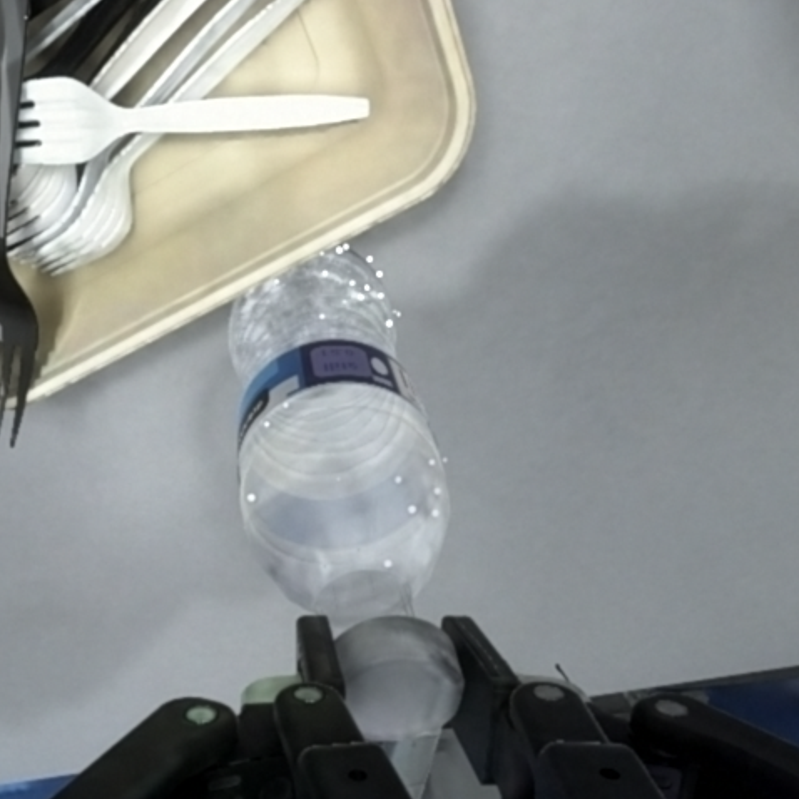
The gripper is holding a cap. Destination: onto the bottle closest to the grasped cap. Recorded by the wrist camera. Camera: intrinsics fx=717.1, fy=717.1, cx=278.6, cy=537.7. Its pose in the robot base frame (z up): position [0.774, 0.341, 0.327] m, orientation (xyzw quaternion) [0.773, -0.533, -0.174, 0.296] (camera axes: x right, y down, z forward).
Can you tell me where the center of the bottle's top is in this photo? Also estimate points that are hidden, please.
[369, 632]
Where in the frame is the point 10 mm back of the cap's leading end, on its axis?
[394, 694]
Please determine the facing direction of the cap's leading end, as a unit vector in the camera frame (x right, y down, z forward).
[-0.03, -0.64, 0.77]
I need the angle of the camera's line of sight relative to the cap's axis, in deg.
50
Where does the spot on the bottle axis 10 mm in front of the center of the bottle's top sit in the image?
[375, 664]
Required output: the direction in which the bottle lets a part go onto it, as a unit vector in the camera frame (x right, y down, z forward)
[-0.05, -0.64, 0.76]
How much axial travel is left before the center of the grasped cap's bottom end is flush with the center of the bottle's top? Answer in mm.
11.6 mm
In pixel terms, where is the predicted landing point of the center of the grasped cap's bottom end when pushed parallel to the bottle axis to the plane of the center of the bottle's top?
[380, 621]
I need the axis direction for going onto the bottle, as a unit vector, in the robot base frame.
[0.00, 0.00, -1.00]
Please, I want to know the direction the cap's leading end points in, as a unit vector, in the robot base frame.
[0.00, -0.02, -1.00]
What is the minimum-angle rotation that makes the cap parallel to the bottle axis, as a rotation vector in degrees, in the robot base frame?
[1, 0, 0]
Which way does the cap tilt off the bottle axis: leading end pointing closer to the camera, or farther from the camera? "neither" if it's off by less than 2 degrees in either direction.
neither
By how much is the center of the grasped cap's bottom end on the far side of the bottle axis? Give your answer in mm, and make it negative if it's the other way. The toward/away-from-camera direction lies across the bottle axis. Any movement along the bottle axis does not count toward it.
-3.1
